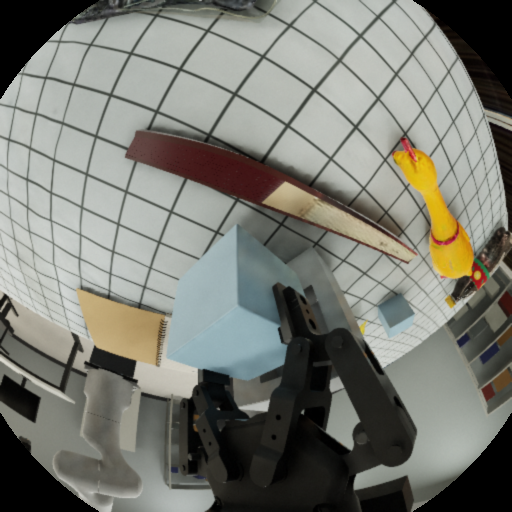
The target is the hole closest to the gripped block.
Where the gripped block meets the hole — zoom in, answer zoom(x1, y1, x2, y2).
zoom(150, 230, 380, 460)
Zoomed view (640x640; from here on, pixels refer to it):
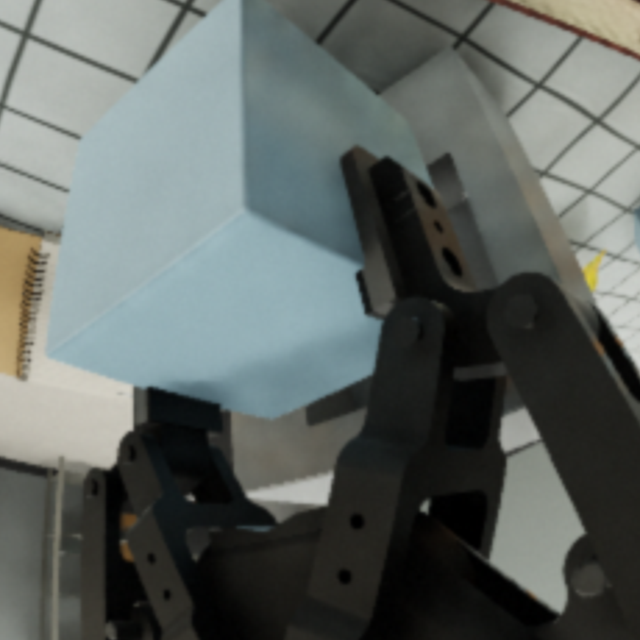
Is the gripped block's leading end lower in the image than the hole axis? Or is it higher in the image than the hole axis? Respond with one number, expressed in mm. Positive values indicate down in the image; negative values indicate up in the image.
0.7
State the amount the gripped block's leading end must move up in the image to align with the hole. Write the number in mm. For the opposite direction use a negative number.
0.7
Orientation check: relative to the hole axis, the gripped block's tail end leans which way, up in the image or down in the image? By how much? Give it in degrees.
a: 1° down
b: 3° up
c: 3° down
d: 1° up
c
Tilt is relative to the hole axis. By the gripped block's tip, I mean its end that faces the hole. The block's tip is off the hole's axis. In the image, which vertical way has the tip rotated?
Up
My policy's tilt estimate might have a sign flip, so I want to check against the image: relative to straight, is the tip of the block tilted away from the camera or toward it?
The tip is tilted toward the camera.
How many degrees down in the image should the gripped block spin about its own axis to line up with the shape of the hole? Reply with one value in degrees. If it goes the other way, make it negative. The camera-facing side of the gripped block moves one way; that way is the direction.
2
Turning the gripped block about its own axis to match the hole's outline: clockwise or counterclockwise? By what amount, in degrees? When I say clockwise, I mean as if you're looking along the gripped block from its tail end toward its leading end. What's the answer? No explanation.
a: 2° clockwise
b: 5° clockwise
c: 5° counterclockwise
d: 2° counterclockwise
a
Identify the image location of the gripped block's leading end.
(344, 271)
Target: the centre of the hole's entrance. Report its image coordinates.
(383, 289)
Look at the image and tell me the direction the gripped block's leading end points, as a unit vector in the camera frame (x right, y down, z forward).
[0.69, 0.52, 0.50]
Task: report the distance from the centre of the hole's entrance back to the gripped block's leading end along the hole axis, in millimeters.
19.6 mm
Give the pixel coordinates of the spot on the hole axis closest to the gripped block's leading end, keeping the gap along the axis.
(345, 268)
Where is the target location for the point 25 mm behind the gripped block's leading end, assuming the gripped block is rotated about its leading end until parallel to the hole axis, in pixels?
(287, 238)
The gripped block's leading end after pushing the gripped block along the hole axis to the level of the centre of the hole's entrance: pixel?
(382, 291)
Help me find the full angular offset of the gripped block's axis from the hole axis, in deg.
4°
